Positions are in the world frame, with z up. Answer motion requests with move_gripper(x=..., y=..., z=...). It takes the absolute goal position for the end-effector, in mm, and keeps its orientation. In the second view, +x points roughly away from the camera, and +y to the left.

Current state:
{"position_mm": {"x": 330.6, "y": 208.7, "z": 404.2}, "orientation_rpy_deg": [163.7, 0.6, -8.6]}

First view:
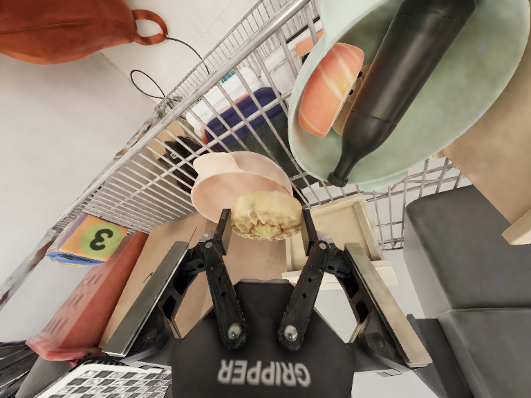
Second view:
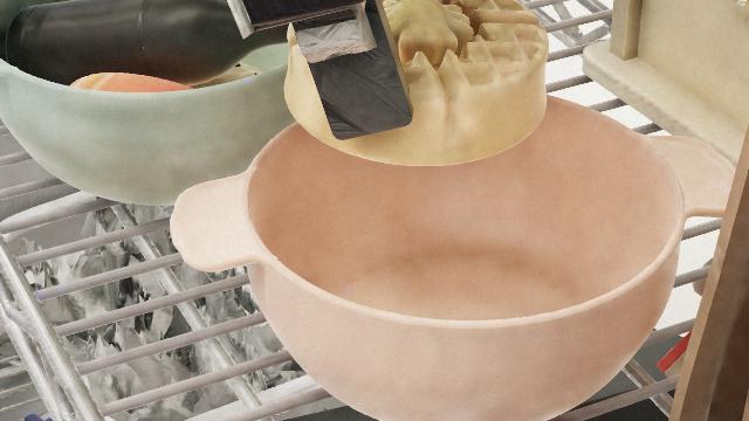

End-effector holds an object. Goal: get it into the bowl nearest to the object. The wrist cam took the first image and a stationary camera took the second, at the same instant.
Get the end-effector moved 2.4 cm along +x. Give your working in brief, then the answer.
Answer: Now at {"x": 330.6, "y": 208.7, "z": 404.2}
Move by {"x": 24.0, "y": 0.0, "z": 0.0}
x: 330.6 + 24.0 = 354.6
y: 208.7 + 0.0 = 208.7
z: 404.2 + 0.0 = 404.2
Final answer: move_gripper(x=354.6, y=208.7, z=404.2)
